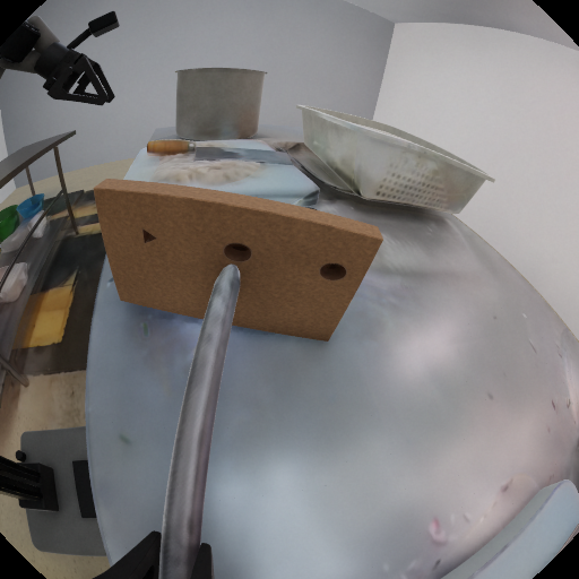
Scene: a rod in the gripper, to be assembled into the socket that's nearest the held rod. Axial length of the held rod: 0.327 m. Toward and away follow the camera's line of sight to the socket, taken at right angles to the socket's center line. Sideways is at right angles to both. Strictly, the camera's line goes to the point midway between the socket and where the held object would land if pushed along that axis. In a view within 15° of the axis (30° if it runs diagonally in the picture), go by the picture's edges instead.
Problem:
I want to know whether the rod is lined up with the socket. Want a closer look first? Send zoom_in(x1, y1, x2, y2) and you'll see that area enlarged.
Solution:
zoom_in(170, 220, 320, 370)
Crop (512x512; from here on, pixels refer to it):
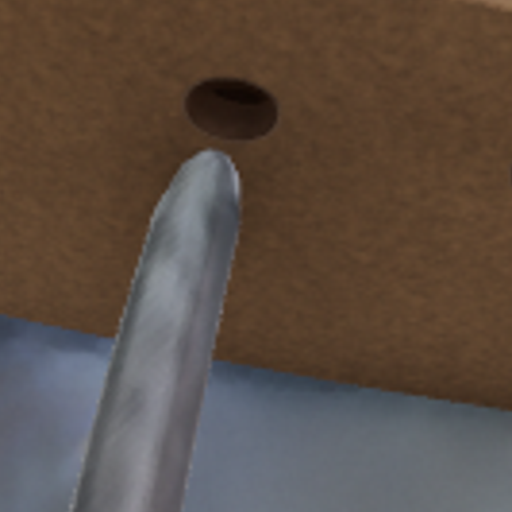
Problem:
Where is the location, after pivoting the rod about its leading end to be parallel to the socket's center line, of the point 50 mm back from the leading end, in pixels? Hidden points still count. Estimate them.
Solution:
(143, 388)
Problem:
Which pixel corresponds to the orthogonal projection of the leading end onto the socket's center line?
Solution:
(216, 156)
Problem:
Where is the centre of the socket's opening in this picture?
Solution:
(231, 110)
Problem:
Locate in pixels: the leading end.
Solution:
(214, 158)
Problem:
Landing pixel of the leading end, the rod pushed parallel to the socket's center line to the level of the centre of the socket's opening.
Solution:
(229, 112)
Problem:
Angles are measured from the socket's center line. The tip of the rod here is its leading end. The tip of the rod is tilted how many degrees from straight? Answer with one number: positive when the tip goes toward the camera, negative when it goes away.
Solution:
+8°
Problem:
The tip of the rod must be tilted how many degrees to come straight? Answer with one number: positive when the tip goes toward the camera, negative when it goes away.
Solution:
-8°
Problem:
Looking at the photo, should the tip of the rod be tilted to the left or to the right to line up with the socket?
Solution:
To the right.
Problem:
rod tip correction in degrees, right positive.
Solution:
2
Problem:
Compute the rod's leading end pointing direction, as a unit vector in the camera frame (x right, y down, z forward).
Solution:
[0.06, -0.78, 0.63]
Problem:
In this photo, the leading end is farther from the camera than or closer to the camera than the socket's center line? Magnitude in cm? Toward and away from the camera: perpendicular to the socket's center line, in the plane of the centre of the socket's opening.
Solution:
Farther, 0.06 cm
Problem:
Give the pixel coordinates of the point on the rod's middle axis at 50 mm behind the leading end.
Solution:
(150, 414)
